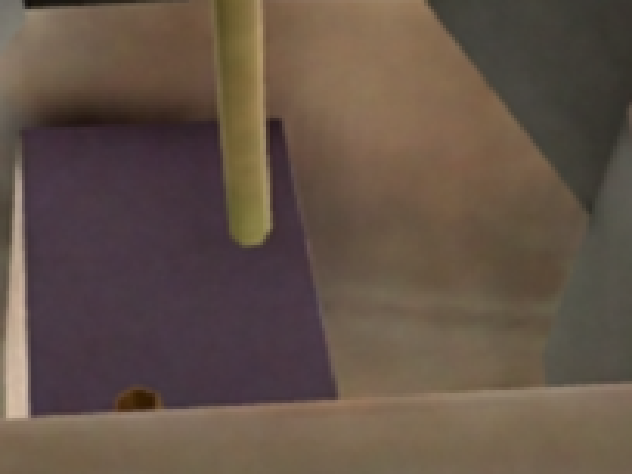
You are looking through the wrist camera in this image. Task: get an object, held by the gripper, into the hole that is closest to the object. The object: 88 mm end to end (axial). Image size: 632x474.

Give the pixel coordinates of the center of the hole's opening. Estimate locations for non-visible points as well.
(138, 410)

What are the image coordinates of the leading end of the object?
(249, 227)

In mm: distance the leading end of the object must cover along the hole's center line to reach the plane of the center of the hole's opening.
32.5 mm

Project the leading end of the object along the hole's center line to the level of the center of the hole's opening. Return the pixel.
(207, 410)

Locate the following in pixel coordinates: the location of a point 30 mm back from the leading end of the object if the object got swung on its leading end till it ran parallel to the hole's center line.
(301, 3)

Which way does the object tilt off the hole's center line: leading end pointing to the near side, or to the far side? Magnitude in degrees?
Far side, 13°

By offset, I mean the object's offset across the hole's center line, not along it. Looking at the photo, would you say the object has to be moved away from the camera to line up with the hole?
No
